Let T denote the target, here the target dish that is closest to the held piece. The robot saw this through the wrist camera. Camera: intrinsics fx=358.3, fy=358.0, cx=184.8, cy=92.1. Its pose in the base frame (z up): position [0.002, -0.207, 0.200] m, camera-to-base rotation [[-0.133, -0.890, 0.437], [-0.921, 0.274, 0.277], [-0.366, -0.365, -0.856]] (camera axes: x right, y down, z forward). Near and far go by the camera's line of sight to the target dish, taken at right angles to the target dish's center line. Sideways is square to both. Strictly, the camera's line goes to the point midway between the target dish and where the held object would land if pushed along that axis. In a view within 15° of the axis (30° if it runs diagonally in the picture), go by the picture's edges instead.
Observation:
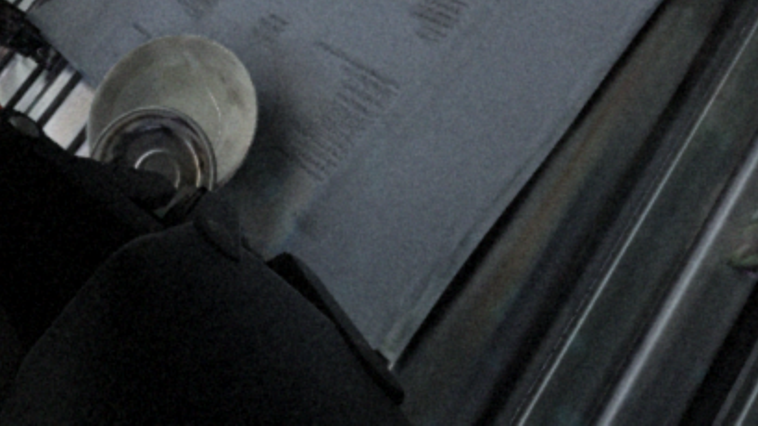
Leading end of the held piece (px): (158,176)
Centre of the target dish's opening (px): (164,113)
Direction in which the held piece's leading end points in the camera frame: [0.29, 0.32, 0.90]
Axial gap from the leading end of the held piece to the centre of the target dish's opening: 4.2 mm
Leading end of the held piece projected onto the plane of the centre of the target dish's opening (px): (162,178)
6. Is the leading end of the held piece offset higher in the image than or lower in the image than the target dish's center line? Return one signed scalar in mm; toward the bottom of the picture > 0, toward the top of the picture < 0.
29.3
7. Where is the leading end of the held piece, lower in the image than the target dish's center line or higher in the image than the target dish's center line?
Lower
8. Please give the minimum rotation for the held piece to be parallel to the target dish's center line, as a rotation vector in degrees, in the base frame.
[-4, 4, 0]
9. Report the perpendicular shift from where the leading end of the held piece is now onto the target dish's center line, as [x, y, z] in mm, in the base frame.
[33.8, -5.4, 0.0]
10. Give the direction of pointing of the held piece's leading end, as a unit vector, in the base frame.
[0.08, 0.07, -0.99]
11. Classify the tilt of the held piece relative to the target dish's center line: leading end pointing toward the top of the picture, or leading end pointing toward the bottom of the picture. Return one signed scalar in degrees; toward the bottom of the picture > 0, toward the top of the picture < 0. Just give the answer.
-1
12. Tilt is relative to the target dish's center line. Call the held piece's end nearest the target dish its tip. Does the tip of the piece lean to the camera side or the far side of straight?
It leans to the far side, by 6°.
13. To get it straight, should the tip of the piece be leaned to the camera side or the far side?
Lean it 6° to the camera side.
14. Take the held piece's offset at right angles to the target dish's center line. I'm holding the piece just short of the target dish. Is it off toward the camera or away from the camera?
It's off toward the camera.
